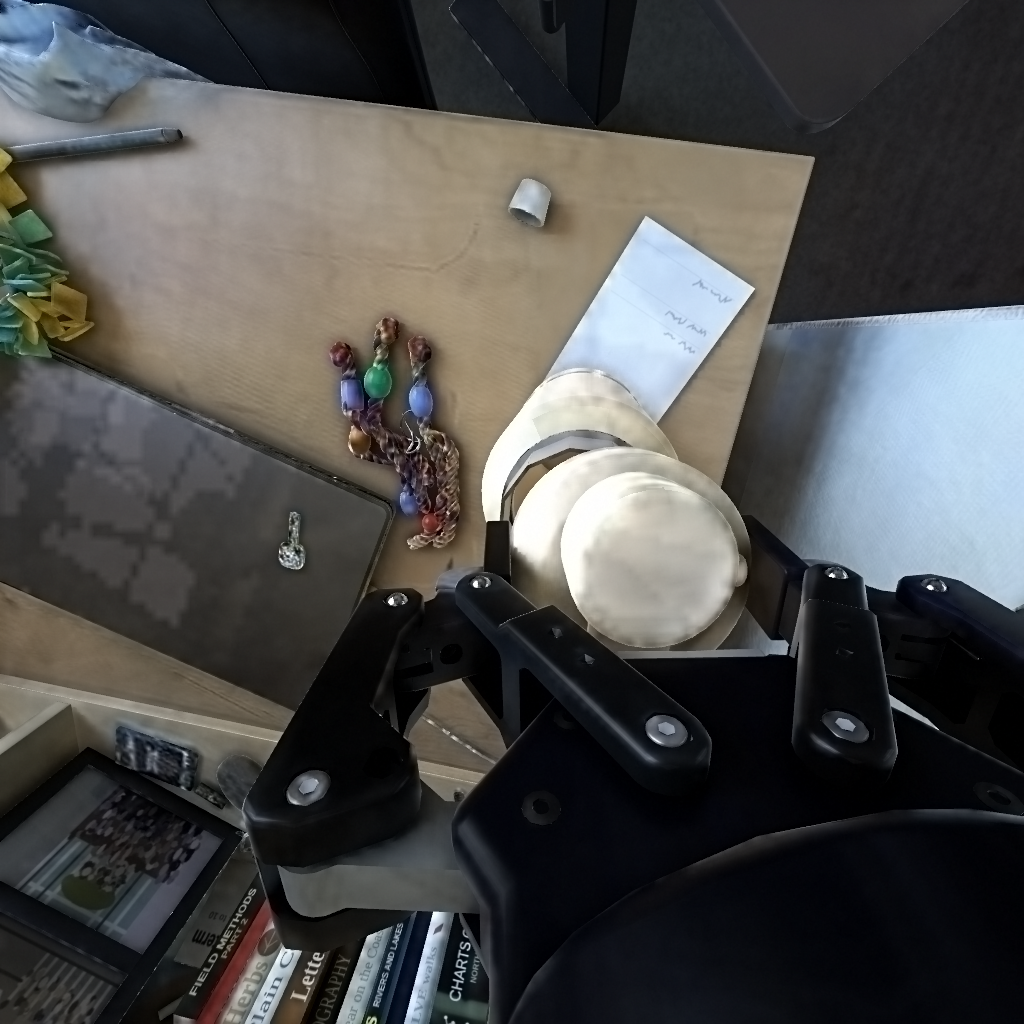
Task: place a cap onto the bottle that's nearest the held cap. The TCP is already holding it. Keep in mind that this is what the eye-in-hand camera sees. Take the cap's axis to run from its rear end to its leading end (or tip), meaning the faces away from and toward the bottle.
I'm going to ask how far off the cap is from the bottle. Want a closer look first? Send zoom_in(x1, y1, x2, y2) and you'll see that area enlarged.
zoom_in(350, 350, 720, 720)
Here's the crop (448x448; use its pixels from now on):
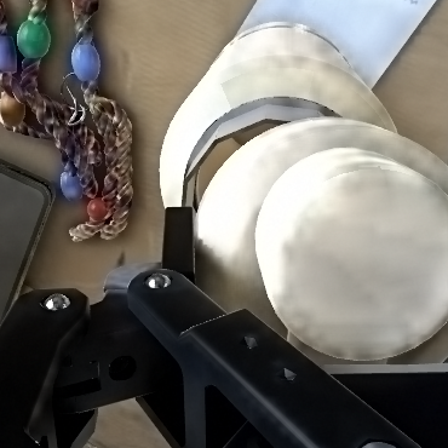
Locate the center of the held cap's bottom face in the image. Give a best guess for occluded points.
[321, 246]
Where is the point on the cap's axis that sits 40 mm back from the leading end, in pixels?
[356, 301]
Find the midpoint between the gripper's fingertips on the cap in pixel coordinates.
[318, 226]
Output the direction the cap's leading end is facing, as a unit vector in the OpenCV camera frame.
[0.01, -0.22, 0.98]
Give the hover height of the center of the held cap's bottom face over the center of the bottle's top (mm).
23.8 mm
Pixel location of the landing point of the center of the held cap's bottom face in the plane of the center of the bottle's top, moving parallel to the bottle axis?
[315, 216]
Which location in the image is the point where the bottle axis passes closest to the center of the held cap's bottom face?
[279, 249]
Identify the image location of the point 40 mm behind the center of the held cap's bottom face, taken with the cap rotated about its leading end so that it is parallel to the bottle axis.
[333, 319]
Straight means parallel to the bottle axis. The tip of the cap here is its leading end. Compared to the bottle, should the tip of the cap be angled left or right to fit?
Right.
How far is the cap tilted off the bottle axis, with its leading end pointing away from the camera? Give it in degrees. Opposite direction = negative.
5
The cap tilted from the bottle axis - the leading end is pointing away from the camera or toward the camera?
Away
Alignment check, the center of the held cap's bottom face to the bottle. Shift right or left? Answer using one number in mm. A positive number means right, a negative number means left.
-11.4
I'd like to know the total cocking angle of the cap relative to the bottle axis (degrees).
9°
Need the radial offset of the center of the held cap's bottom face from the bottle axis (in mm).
11.4 mm
